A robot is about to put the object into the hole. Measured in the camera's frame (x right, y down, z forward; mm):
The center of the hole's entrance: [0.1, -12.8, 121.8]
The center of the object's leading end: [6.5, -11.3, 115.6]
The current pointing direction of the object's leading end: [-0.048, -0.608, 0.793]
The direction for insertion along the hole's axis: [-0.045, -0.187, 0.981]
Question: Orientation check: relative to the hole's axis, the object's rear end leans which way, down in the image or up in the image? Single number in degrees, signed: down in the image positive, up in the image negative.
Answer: 27

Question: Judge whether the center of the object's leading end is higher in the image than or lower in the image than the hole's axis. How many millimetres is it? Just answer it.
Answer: 0.3 mm lower

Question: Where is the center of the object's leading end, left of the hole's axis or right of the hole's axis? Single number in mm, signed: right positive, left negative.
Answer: 6.1
